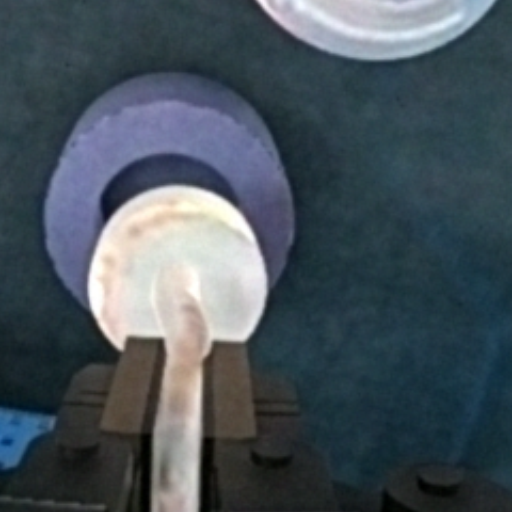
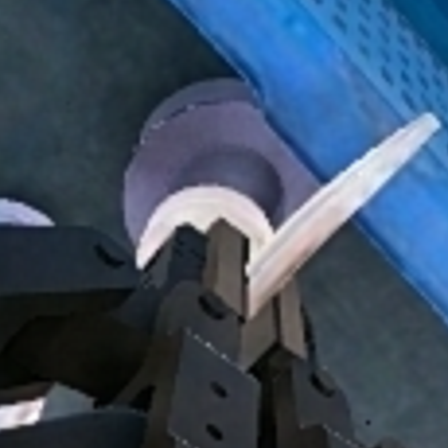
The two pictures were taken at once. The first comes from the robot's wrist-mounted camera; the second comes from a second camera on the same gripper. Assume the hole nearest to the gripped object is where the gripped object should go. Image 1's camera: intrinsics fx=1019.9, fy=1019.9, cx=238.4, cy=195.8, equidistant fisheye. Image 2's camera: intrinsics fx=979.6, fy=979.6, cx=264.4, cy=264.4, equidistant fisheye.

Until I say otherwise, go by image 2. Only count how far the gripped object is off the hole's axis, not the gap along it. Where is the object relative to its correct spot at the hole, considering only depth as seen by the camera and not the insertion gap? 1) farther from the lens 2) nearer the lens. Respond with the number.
1
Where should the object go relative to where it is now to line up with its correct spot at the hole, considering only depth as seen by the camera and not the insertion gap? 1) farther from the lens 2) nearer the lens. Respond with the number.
2
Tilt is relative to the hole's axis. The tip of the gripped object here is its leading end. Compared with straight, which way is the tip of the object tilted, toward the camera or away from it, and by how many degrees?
Toward the camera, 4°
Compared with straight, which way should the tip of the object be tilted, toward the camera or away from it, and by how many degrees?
Away from the camera, 4°
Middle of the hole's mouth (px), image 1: (168, 225)
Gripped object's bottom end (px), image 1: (177, 264)
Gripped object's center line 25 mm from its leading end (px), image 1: (177, 304)
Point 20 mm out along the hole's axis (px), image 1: (167, 257)
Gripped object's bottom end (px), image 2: (209, 245)
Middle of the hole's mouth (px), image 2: (224, 202)
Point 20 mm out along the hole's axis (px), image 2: (224, 225)
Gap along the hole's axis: 31.7 mm
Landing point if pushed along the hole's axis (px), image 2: (211, 206)
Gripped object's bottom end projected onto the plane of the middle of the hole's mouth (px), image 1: (178, 212)
